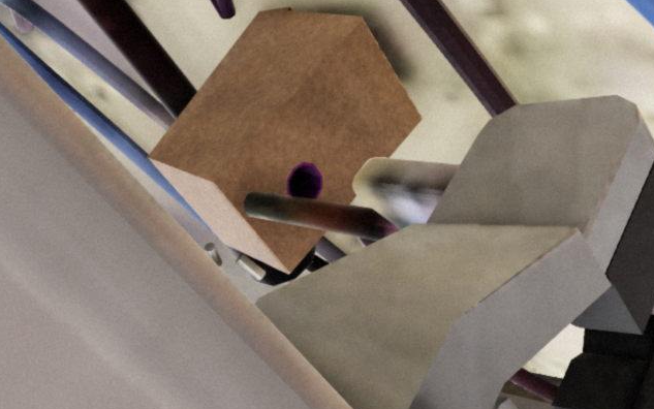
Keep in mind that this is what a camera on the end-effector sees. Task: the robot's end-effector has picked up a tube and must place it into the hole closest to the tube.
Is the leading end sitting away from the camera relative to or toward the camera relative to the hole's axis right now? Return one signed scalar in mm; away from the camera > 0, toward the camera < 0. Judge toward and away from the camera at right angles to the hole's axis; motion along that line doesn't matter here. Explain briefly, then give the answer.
Leading end at (254, 203), hole at (305, 184)
Gap along the axis ≈ 3.4 mm
Pushed straight in, it lands at (244, 200)
Its miss has a component of 51.6 px toward the camera
Scale that way ≈ 4.02 px/mm
Offset = 51.6 / 4.02 = 12.8 mm
=> -12.8
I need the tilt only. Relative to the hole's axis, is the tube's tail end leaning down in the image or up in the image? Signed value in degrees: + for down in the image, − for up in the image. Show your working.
Leading end at (254, 203)
30 mm back along its center line: (353, 223)
If it were straight, that would be at (352, 242)
The difference has a component of 18.1 px up in the image
At about 6.02 px/mm, that's 18.1 / 6.02 = 3.0 mm
Its tail end leans asin(3.0 / 30) = 6° that way, so its leading end points down in the image
=> -6
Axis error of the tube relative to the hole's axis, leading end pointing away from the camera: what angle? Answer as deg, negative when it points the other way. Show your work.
Leading end at (254, 203)
30 mm back along its center line: (353, 223)
If it were straight, that would be at (352, 242)
The difference has a component of 4.1 px toward the camera
At about 4.46 px/mm, that's 4.1 / 4.46 = 0.9 mm
Its tail end leans asin(0.9 / 30) = 2° that way, so its leading end points away from the camera
=> 2
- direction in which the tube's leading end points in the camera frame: [-0.60, -0.13, 0.79]
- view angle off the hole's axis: 38°
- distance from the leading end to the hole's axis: 14.7 mm
